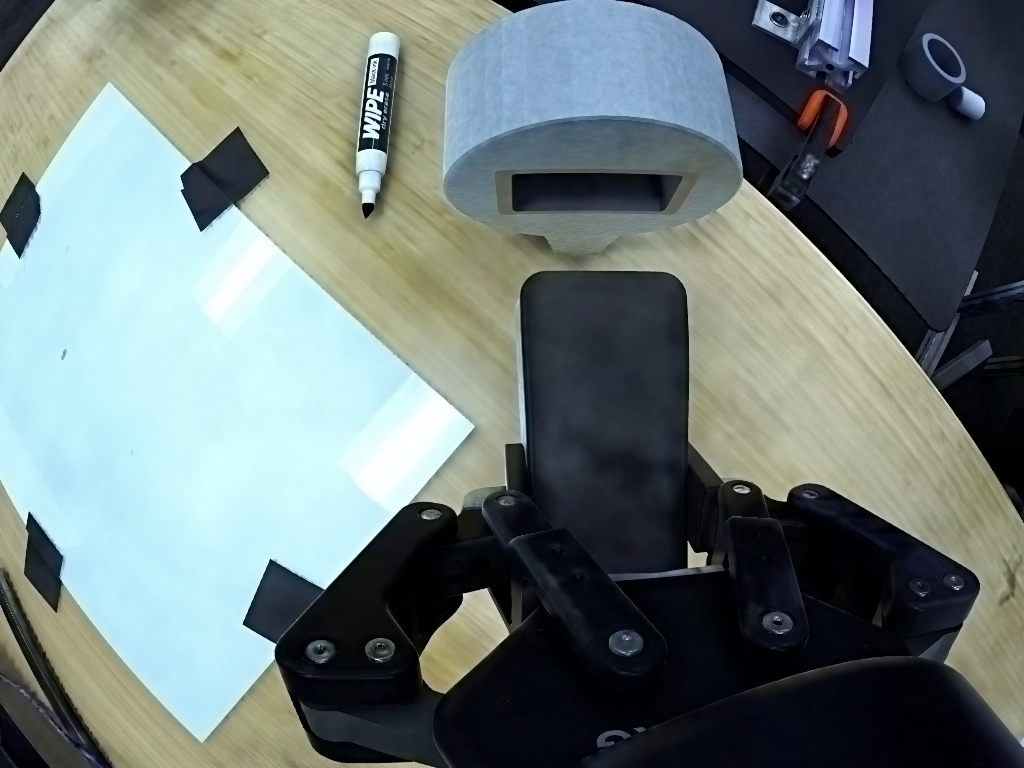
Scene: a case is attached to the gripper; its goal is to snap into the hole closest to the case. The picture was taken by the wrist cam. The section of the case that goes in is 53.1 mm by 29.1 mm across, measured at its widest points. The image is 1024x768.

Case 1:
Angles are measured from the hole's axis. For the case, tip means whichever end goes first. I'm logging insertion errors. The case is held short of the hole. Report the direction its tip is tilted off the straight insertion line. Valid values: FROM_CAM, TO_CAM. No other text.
FROM_CAM

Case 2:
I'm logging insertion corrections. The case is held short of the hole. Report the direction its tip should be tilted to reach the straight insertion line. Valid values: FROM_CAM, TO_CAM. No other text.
TO_CAM

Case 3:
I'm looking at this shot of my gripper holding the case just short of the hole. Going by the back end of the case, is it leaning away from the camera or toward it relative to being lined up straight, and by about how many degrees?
Toward the camera, 2°

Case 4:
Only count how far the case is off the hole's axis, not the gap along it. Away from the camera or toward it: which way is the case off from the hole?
toward
